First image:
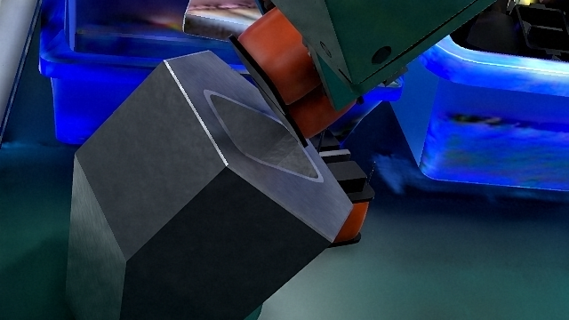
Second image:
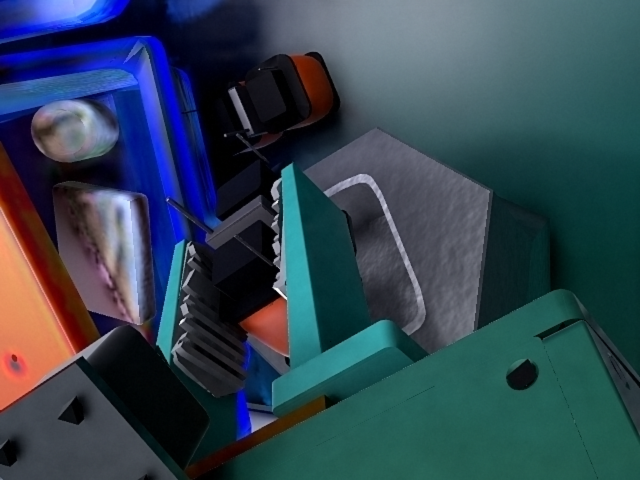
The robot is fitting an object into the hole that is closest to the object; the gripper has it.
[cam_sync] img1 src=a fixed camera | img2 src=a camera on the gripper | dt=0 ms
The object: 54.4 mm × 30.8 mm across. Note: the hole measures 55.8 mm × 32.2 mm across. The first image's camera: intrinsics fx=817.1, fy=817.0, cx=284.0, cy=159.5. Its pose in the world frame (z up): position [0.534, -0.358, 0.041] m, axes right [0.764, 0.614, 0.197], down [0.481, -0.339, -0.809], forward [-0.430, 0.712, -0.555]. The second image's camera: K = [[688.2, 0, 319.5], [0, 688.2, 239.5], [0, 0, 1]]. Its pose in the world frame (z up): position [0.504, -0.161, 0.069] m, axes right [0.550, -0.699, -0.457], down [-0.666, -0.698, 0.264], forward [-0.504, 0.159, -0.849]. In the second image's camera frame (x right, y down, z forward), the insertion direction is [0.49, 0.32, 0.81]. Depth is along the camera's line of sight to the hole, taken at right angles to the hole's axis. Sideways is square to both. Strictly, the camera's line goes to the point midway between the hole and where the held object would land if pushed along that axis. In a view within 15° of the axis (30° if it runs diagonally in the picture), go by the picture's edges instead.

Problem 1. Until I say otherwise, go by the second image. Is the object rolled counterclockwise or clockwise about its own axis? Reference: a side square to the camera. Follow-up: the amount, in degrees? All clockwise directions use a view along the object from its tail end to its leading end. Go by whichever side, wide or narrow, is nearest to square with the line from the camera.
31 deg clockwise
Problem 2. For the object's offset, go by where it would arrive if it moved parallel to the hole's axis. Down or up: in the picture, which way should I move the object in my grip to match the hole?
up
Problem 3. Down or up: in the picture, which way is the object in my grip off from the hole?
down
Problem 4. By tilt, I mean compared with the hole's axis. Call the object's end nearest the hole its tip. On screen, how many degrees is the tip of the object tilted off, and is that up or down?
8°, down
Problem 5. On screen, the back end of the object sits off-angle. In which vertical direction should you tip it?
Down
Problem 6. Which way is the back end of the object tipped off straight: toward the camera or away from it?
The back end is tipped away from the camera.
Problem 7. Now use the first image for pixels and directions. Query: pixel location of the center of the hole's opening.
(266, 138)
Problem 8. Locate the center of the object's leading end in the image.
(267, 95)
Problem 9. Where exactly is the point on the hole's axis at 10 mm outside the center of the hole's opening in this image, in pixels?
(285, 120)
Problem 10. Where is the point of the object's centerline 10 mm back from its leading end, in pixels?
(288, 79)
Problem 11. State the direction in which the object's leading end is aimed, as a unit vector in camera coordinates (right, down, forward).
[-0.80, 0.60, -0.04]
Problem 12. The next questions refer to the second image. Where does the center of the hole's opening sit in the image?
(353, 264)
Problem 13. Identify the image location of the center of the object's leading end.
(321, 286)
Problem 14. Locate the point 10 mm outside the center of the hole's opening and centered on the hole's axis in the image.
(339, 255)
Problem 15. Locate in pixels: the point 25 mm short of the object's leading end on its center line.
(268, 243)
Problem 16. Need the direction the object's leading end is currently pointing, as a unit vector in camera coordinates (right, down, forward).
[0.63, 0.54, 0.56]
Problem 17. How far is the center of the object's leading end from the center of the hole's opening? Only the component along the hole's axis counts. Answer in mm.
12.4 mm
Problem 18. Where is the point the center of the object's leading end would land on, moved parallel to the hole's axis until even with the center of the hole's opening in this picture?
(340, 296)
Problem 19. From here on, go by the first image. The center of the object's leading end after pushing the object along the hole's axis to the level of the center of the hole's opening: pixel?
(244, 117)
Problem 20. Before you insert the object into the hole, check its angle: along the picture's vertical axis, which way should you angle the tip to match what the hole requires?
Down
